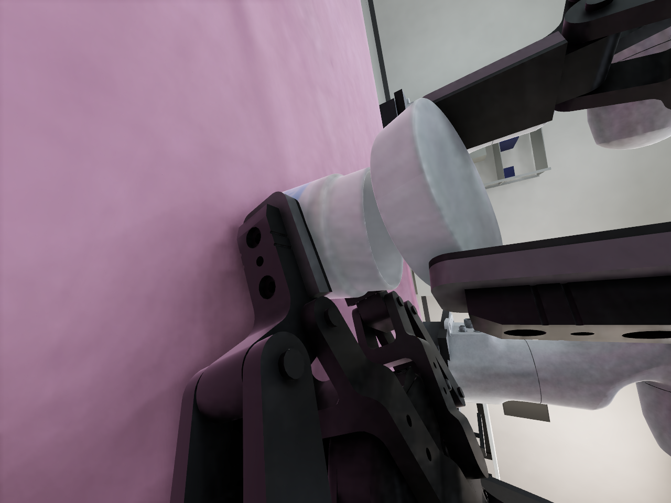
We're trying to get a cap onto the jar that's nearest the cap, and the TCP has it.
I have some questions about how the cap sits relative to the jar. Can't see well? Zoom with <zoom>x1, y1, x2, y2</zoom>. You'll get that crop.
<zoom>260, 60, 530, 330</zoom>
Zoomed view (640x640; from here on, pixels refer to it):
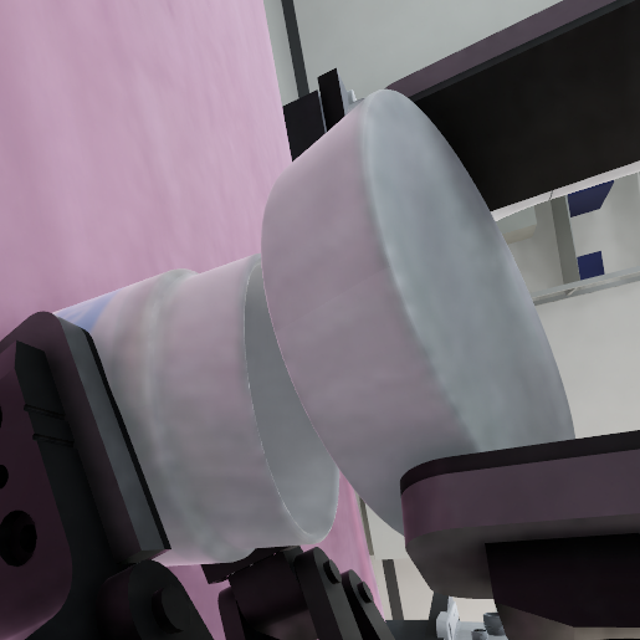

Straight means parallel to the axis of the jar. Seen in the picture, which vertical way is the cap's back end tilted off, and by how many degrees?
Up, 11°

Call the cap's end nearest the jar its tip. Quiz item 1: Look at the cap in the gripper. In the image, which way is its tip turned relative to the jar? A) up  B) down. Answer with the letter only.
B

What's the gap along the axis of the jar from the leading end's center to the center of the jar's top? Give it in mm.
14.6 mm

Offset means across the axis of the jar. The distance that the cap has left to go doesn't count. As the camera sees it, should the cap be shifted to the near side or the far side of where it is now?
the far side

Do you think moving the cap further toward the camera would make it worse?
Yes

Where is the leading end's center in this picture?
[387, 350]

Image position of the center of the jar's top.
[299, 398]

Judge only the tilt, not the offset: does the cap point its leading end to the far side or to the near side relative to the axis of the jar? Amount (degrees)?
far side, 15°

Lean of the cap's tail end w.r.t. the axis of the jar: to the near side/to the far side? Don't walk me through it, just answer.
near side

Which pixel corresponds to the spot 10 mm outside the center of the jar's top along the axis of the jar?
[364, 385]

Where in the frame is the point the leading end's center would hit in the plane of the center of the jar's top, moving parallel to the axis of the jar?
[285, 373]

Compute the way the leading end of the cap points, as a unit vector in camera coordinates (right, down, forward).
[-0.66, 0.28, 0.70]

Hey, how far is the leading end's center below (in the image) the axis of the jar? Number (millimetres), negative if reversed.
-4.2

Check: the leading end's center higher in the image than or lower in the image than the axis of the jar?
higher
